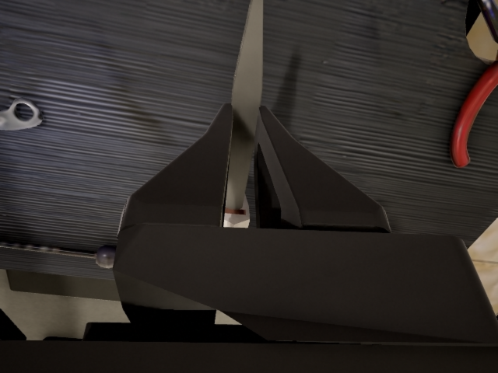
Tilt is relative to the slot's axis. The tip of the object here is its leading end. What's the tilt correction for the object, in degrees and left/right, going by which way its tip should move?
3.4° left
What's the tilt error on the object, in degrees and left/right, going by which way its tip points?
3.4° right
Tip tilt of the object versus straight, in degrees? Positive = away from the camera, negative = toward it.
+10.0°
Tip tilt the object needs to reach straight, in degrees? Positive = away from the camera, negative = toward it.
-10.0°
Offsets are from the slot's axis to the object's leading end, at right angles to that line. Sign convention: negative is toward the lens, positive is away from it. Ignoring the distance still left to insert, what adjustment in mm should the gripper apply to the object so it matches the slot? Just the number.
-1.7
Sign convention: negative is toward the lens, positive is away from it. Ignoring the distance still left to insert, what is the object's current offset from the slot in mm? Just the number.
1.7
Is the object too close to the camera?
No.
